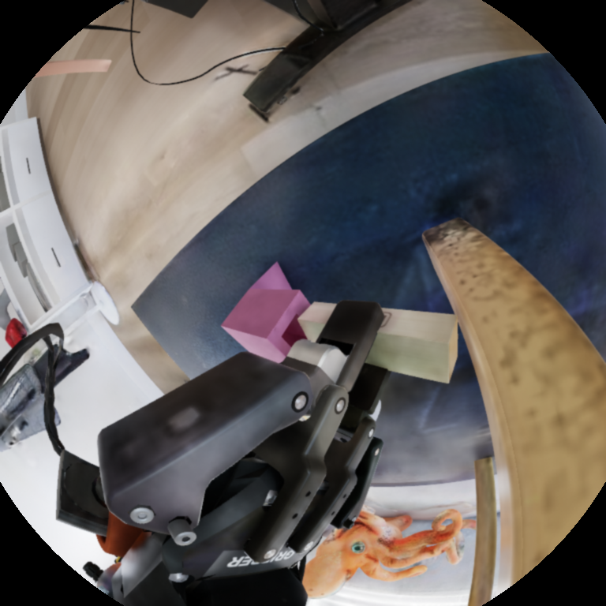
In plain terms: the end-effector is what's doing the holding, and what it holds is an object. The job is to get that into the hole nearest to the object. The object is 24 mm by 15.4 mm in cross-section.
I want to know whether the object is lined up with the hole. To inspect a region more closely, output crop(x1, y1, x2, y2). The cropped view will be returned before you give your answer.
crop(210, 230, 490, 510)
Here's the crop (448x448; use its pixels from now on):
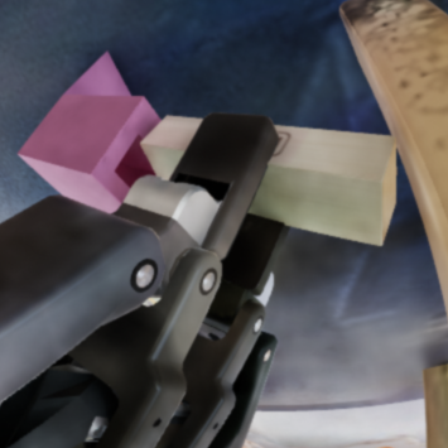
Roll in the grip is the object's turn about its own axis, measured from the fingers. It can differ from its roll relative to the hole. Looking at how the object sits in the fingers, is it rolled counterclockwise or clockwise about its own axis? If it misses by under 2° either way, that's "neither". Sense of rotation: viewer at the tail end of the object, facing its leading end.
Clockwise
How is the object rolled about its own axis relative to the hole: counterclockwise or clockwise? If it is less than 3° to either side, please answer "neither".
Clockwise
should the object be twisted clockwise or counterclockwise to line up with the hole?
counterclockwise
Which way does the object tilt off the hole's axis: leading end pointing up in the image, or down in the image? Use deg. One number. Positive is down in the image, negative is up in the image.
-1
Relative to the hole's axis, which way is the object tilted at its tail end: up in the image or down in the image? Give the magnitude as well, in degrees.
1° down
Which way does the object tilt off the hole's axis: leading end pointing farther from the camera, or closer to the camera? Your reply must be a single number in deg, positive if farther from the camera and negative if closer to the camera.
+1
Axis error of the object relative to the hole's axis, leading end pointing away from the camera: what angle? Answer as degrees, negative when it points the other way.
+1
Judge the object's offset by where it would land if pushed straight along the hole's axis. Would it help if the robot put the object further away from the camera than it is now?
No
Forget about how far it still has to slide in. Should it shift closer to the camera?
Yes
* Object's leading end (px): [166, 155]
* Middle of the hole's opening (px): [145, 173]
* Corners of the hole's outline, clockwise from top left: [138, 133], [171, 174], [151, 210], [114, 171]
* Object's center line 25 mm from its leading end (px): [225, 166]
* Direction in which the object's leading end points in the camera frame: [-0.69, -0.07, 0.72]
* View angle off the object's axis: 48°
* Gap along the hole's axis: 6.0 mm
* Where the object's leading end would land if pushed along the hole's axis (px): [153, 153]
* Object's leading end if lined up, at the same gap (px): [157, 175]
